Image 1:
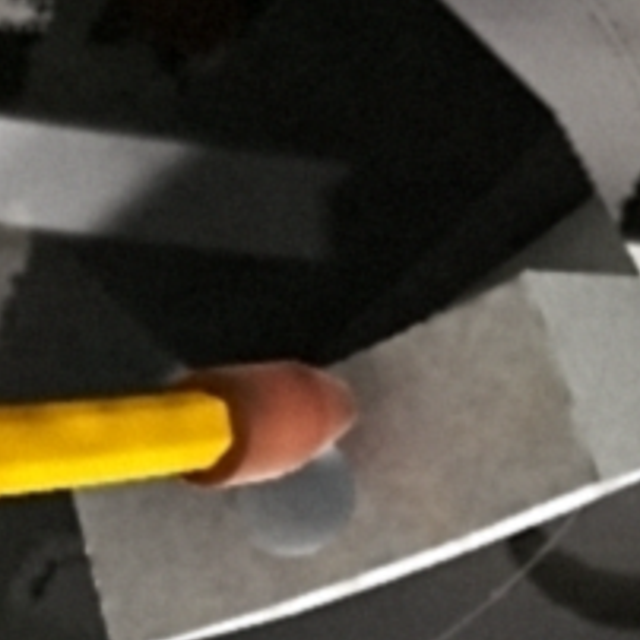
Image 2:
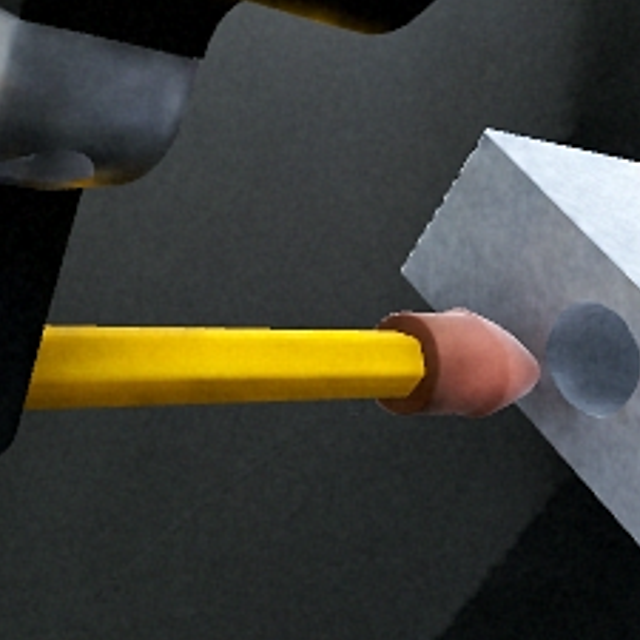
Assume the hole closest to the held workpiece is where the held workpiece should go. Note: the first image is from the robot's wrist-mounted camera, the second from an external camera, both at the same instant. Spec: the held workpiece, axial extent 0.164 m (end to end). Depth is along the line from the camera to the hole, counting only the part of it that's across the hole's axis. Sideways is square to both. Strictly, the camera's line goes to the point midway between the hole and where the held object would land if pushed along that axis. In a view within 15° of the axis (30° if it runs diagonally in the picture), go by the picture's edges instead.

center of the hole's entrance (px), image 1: (295, 497)
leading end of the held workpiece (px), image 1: (328, 412)
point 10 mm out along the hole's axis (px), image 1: (247, 505)
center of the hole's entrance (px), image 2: (592, 358)
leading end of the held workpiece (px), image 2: (517, 363)
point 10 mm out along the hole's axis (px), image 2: (540, 355)
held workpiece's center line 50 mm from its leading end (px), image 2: (217, 365)
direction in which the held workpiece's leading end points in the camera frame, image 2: [0.59, -0.01, 0.81]
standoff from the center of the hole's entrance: 1 mm
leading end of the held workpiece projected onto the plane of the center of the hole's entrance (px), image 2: (525, 363)
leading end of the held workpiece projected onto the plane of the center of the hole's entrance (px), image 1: (335, 411)

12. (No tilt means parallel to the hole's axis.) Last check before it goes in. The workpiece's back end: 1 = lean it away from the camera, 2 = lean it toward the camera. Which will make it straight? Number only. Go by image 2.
1

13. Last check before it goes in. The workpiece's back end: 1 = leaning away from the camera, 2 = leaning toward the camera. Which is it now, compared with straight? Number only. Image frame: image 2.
2

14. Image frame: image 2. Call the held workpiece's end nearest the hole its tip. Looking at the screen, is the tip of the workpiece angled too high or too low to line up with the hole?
Too high

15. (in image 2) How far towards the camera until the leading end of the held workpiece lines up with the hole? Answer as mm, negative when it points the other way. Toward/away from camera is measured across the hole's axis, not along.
11

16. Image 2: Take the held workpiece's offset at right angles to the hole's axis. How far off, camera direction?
11 mm too far from the camera.
